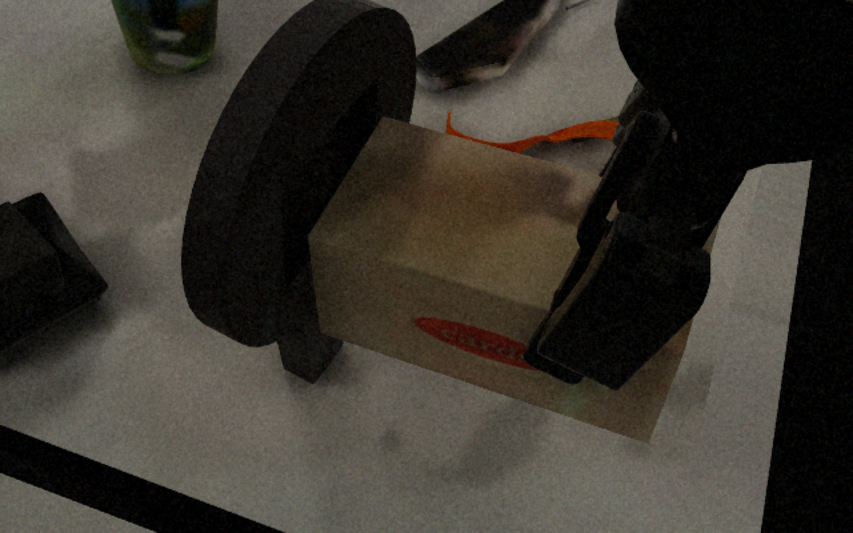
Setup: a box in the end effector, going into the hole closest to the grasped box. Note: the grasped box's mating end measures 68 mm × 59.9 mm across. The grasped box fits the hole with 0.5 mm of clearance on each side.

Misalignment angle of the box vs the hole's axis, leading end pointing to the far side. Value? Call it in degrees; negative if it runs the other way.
-1
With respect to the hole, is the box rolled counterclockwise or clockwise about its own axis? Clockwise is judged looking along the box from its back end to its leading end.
counterclockwise
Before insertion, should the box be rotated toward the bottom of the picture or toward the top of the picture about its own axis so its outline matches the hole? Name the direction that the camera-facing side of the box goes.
up
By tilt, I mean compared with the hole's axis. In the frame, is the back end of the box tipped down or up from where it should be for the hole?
up
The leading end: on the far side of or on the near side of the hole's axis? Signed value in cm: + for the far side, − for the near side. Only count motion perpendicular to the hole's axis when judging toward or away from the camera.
0.63
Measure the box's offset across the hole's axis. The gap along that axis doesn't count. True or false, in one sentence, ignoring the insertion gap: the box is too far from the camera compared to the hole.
True, it is too far from the camera.
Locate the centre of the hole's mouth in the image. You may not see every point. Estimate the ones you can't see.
(331, 184)
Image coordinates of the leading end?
(350, 225)
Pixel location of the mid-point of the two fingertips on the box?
(571, 300)
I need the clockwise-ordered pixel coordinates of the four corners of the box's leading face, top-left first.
(382, 115), (385, 216), (319, 333), (306, 236)
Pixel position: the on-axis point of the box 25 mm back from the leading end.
(408, 243)
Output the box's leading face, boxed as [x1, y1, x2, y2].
[306, 115, 385, 333]
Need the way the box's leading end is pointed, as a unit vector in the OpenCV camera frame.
[-0.93, -0.29, 0.22]
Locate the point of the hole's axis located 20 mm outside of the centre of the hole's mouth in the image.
(375, 204)
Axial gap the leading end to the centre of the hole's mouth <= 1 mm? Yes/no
no
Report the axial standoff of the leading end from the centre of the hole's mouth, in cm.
1.21 cm
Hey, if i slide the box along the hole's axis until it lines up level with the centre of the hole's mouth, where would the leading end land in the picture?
(324, 213)
